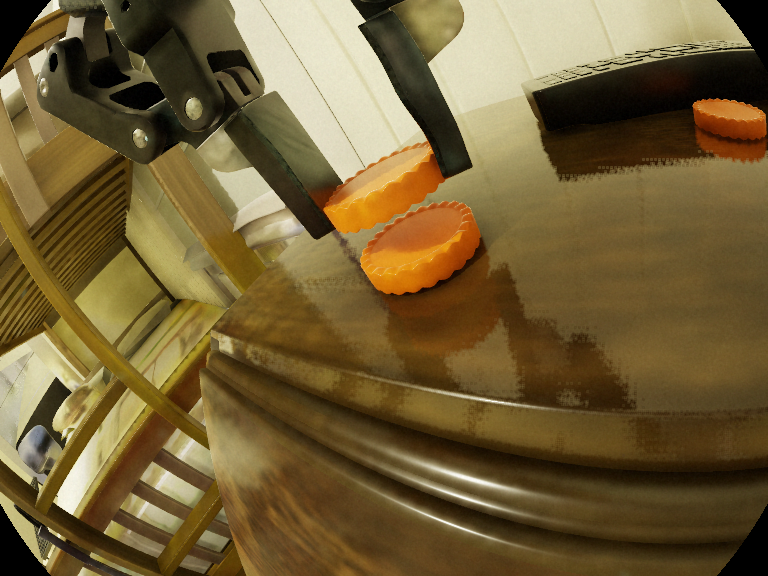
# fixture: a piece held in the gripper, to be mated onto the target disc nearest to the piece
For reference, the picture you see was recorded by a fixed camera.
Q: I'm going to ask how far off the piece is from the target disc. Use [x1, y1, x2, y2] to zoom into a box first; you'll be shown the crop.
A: [310, 130, 530, 350]
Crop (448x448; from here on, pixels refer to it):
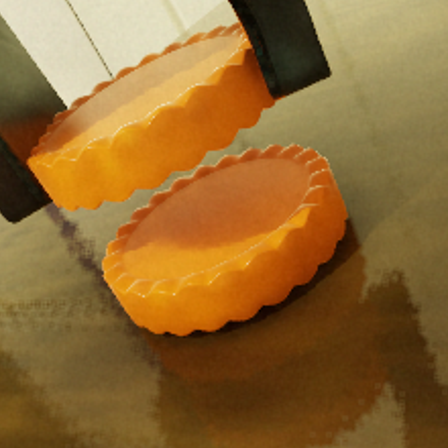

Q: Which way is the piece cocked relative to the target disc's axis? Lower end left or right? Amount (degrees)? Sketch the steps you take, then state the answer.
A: Lower end at x=165, y=132
10 mm back along its center line: x=124, y=63
If it were straight, that would be at x=125, y=62
The difference has a component of 1.5 px left
At about 8.57 px/mm, that's 1.5 / 8.57 = 0.2 mm
Its back end leans asin(0.2 / 10) = 1° that way, so its lower end points right
Answer: 1° right

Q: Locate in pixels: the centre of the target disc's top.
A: x=209, y=209

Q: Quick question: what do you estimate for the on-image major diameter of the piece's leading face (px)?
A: 262

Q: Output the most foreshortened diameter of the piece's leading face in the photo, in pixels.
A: 78

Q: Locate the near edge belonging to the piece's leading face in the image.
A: x=188, y=173

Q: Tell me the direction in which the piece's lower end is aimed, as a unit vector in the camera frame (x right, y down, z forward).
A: [0.49, 0.71, 0.51]

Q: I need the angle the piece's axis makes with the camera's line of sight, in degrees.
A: 73

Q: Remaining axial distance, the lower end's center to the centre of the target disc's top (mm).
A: 11.1 mm

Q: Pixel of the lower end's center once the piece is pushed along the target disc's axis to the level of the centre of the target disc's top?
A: x=205, y=205

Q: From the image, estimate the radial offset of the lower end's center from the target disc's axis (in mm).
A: 1.7
